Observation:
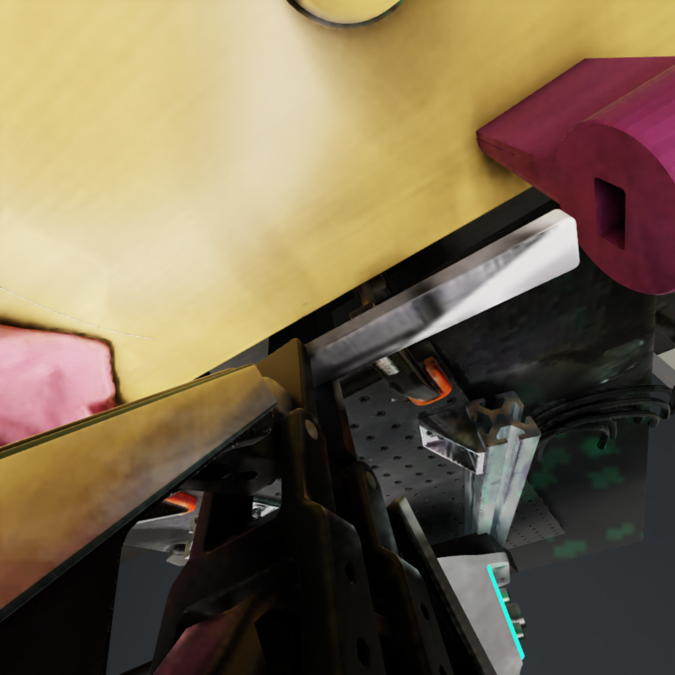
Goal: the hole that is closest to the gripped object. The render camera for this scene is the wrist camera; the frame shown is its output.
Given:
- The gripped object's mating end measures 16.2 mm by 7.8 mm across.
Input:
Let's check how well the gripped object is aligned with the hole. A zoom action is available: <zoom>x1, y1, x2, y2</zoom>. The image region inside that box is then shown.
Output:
<zoom>295, 80, 675, 460</zoom>
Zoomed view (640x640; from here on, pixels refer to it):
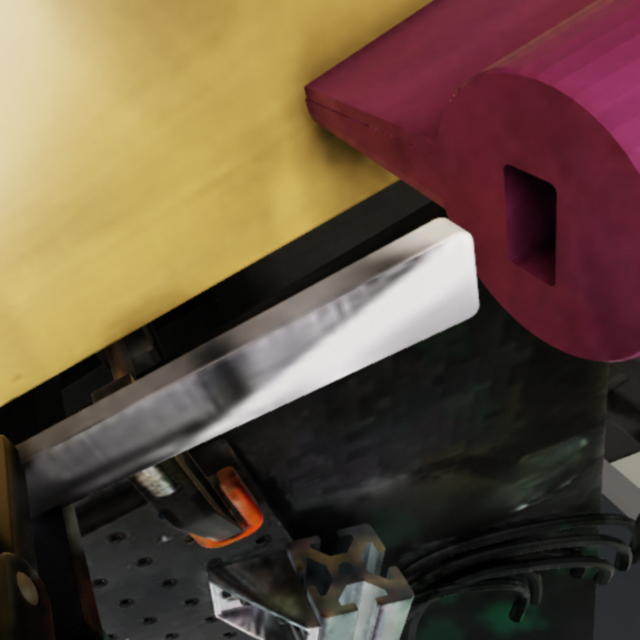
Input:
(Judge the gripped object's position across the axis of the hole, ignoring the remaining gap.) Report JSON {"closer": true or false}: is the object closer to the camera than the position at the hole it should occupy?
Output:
{"closer": true}
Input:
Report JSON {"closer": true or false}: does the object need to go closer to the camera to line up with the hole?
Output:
{"closer": false}
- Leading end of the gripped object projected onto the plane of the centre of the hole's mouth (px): [537, 224]
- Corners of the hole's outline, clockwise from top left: [503, 162], [556, 185], [555, 289], [508, 259]
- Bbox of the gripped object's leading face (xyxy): [445, 210, 489, 309]
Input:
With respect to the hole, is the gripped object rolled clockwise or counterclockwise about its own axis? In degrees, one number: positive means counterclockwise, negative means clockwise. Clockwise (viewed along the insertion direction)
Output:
5
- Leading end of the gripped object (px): [467, 260]
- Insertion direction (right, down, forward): [0.84, -0.46, -0.29]
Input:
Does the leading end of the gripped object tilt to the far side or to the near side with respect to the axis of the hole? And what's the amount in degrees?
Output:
3° to the near side
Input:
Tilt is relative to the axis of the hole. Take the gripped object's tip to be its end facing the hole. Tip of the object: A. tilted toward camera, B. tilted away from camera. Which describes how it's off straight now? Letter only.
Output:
A
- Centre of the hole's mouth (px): [529, 227]
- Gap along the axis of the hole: 10.1 mm
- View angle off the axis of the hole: 65°
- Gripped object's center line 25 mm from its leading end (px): [312, 338]
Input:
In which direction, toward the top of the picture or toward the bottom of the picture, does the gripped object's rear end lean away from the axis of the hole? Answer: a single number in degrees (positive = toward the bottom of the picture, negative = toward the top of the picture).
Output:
-1
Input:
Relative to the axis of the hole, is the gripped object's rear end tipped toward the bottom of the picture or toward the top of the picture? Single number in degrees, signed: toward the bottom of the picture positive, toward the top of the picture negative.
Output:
-1
